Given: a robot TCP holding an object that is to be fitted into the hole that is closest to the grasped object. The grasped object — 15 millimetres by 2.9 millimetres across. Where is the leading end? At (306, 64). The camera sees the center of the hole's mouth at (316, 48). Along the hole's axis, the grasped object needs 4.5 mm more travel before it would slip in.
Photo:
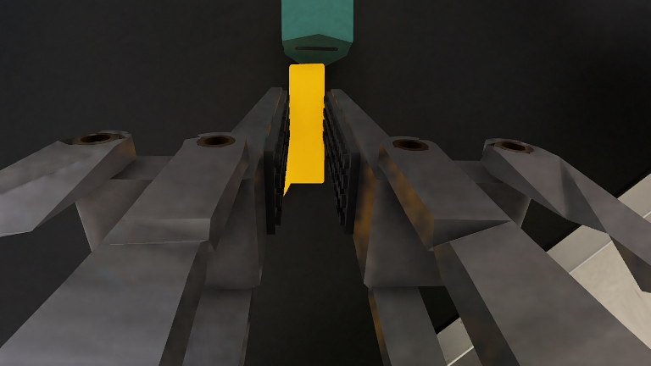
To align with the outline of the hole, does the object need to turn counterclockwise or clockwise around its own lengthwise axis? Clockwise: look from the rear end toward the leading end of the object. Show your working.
Across its leading end, its midline runs from (289, 65) to (324, 63)
Matched to the hole, that would run from (289, 63) to (324, 65)
So it's rolled about 9° counterclockwise
Answer: clockwise
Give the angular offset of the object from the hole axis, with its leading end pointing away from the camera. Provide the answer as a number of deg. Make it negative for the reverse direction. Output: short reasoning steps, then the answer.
If it were straight, the object would be seen about 74° from end-on
It's seen about 66° from end-on
Its rear end leans 74 - 66 = 8° towards the camera, so its leading end points away from the camera
Answer: 8
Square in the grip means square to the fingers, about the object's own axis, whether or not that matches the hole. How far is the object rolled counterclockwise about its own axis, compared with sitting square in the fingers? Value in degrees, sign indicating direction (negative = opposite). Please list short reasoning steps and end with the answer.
Across its leading end, its midline runs from (289, 65) to (324, 63)
Square in the fingers, that would run from (289, 63) to (324, 65)
So it's rolled about 9° counterclockwise
Answer: 9
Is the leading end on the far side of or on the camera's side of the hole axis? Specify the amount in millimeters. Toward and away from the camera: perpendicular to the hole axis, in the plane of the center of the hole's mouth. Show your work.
Leading end at (306, 64), hole at (316, 48)
Gap along the axis ≈ 4.5 mm
Pushed straight in, it lands at (306, 53)
Its miss has a component of 5.3 px away from the camera
Scale that way ≈ 0.81 px/mm
Offset = 5.3 / 0.81 = 6.5 mm
Answer: far side, 6.5 mm
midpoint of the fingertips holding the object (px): (306, 116)
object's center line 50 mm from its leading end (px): (305, 180)
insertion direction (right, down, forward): [0.00, -1.00, -0.07]
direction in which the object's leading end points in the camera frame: [0.00, -1.00, 0.06]
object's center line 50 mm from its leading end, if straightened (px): (307, 180)
